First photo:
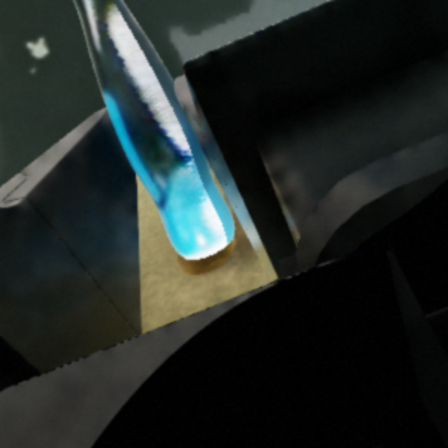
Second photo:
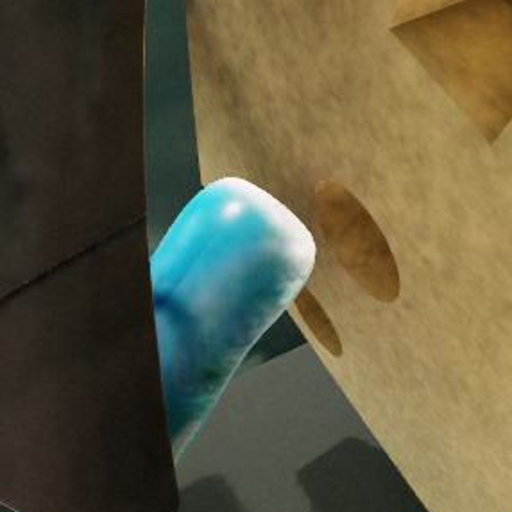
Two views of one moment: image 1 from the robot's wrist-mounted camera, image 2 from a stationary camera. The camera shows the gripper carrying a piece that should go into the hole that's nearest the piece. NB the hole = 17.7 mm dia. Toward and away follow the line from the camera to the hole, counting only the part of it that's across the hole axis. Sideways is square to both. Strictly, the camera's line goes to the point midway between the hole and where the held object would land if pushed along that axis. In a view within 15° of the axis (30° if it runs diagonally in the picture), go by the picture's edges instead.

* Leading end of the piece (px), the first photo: [211, 249]
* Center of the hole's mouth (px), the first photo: [205, 250]
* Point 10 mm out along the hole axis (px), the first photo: [192, 224]
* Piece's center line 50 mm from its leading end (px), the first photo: [129, 68]
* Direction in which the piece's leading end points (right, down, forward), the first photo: [0.39, 0.91, 0.14]
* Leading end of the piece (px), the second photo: [276, 206]
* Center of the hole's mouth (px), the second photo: [354, 243]
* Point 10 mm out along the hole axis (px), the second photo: [288, 283]
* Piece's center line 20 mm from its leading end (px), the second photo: [174, 336]
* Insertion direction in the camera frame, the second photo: [0.81, -0.51, 0.30]
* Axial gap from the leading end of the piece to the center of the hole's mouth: 0.0065 m
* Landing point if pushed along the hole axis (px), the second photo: [319, 182]
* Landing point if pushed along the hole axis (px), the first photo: [220, 265]
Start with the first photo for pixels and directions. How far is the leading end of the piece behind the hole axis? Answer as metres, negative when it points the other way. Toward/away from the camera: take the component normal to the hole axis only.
-0.0087
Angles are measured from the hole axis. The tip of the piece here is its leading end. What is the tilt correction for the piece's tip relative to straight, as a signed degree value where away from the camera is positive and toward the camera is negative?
+22.0°
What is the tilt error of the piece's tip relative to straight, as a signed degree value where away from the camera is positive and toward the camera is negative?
-22.0°
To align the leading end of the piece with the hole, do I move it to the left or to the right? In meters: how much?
Left, 0.0013 m
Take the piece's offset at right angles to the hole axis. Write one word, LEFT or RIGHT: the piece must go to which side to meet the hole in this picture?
LEFT
